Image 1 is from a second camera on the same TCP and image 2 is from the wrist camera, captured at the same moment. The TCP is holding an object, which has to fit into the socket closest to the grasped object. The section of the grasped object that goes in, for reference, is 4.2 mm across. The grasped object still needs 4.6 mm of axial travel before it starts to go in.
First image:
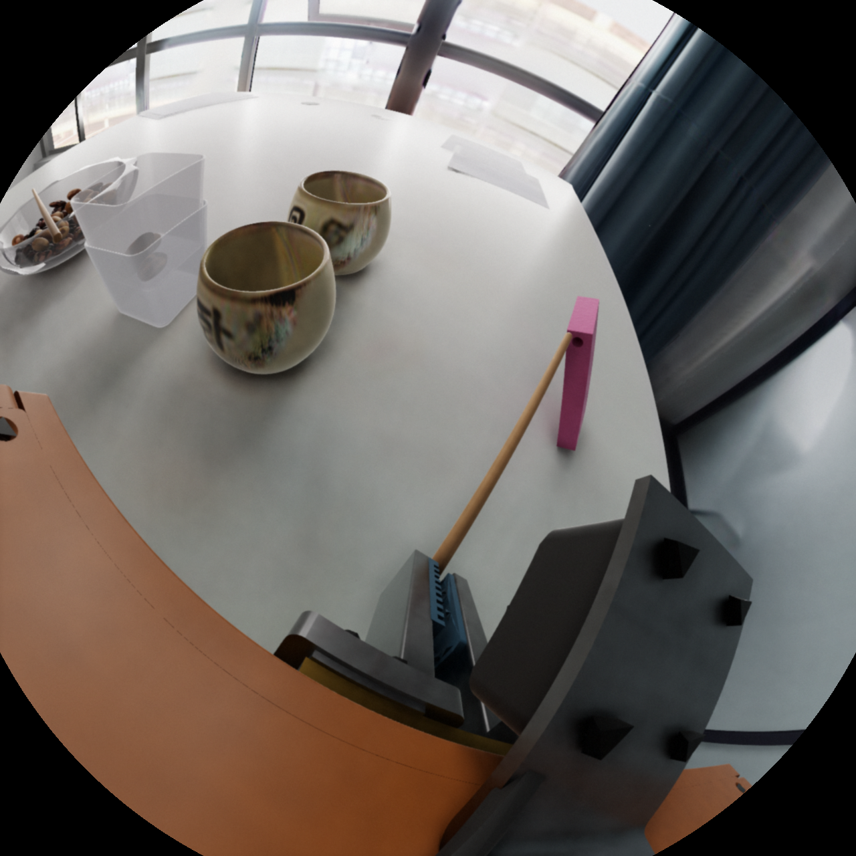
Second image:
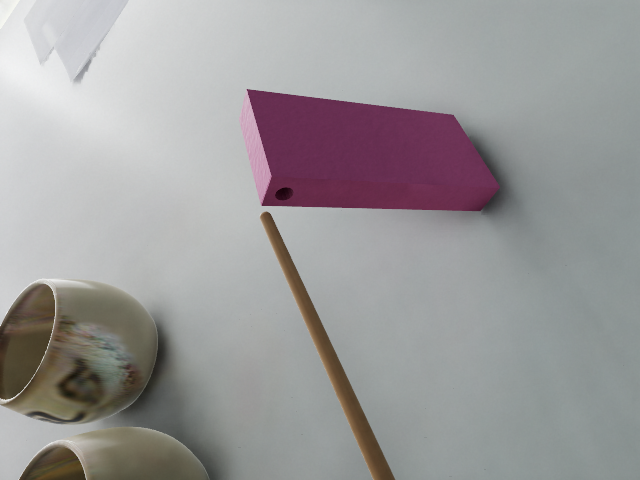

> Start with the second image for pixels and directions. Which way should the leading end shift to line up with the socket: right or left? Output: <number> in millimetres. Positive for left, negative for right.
-8
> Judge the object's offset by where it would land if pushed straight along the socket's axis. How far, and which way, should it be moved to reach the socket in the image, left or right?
8 mm right
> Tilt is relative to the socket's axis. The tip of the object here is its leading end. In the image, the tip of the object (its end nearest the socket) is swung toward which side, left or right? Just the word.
left
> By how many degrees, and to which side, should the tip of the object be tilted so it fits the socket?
9° to the right
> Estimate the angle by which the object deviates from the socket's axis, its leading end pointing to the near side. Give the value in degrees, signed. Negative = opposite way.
15
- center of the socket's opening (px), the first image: [577, 342]
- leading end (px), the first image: [569, 333]
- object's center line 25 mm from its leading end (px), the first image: [551, 370]
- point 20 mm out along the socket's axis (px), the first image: [571, 364]
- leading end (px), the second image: [263, 212]
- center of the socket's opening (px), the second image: [284, 194]
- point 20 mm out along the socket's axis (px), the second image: [299, 244]
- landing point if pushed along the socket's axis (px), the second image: [260, 201]
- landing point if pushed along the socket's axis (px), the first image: [571, 329]
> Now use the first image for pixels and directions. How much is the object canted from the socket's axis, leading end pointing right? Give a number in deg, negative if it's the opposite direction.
7
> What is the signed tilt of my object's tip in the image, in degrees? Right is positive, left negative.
7°
